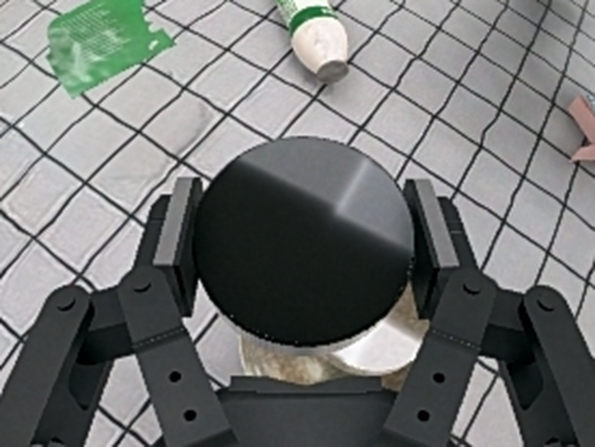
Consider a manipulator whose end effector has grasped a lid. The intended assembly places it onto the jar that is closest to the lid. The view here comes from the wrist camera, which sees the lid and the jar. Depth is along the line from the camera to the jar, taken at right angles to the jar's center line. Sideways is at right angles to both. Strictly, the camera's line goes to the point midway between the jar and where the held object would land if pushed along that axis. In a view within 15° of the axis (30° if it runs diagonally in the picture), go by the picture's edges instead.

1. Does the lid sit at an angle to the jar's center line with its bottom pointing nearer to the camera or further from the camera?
further
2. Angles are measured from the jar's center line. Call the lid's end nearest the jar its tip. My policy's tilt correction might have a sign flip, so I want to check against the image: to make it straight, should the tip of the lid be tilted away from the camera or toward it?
The tip should be tilted toward the camera.
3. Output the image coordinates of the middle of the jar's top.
(373, 301)
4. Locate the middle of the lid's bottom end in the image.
(303, 253)
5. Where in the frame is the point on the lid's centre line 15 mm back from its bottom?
(304, 235)
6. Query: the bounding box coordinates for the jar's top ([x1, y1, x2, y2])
[304, 238, 437, 370]
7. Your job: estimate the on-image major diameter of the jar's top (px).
138 px
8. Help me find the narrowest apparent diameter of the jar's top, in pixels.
125 px
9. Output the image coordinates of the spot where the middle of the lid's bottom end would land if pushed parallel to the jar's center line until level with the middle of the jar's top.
(289, 291)
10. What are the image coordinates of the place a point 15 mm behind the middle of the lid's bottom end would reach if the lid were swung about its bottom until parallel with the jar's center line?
(311, 232)
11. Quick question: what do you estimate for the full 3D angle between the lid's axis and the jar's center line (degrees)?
8°
